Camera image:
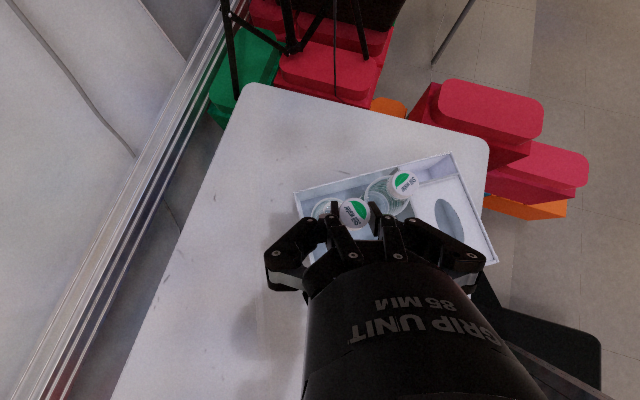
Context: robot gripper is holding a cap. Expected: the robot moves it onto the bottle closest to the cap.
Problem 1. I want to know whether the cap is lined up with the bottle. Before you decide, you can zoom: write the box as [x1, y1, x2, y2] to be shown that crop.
[320, 160, 420, 260]
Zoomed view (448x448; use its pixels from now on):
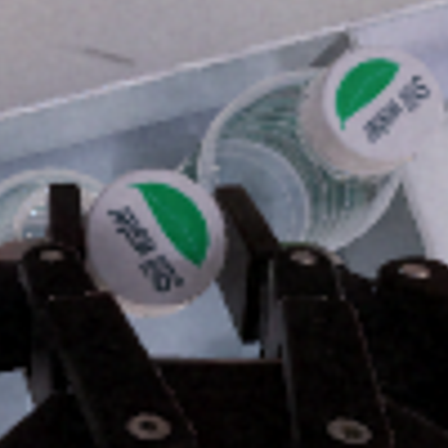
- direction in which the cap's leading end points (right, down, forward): [0.02, 0.24, 0.97]
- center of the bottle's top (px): (62, 230)

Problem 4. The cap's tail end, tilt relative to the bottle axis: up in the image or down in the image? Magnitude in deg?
up, 2.5 degrees
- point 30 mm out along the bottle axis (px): (70, 211)
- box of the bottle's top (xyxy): [12, 181, 112, 280]

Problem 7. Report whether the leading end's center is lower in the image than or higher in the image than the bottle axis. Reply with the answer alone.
lower

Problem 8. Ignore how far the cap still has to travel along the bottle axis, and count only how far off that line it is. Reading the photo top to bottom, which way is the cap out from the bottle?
Toward the bottom
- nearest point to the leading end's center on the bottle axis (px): (66, 222)
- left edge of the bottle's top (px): (12, 230)
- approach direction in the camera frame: [0.01, 0.20, 0.98]

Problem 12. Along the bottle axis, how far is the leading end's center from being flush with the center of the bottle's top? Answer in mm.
Can't tell exactly when looking along the axis: probably 0 to 24 mm. A side view would settle it.
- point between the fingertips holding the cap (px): (143, 223)
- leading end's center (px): (146, 248)
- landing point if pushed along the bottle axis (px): (138, 254)
